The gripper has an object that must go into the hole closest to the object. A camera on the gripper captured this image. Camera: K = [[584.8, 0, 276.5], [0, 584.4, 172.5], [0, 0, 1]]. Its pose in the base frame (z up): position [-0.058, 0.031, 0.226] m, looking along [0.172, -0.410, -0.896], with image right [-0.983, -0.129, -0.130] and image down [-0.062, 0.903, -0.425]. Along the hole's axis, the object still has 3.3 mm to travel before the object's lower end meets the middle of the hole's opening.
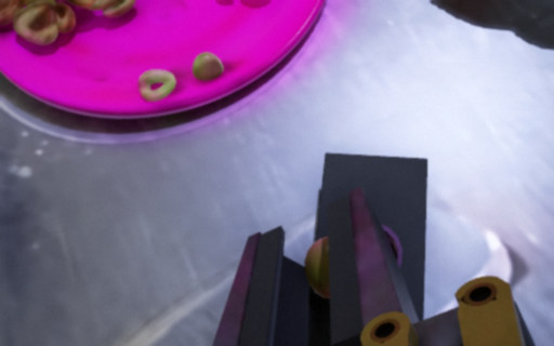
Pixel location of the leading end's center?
x=332, y=268
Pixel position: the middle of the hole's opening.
x=370, y=258
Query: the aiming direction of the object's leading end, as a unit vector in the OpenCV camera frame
[0.21, 0.39, 0.90]
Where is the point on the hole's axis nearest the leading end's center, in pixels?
x=370, y=255
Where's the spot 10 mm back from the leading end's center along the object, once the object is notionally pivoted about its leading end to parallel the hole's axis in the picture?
x=330, y=259
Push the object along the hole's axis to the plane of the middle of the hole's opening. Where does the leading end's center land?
x=332, y=270
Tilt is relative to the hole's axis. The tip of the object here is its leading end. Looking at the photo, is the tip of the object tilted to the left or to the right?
To the right.
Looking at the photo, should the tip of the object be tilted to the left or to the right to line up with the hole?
To the left.
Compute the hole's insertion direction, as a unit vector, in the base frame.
[0.00, 0.00, -1.00]
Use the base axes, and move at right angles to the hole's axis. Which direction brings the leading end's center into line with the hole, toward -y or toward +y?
-y
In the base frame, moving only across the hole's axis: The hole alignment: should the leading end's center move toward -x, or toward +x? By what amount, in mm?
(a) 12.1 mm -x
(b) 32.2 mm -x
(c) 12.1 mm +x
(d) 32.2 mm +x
a
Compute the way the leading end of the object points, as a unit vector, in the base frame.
[-0.08, -0.05, -1.00]
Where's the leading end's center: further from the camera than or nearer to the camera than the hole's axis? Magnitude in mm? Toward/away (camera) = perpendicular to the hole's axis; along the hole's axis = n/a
Nearer, 3.7 mm
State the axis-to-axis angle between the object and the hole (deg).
5 degrees
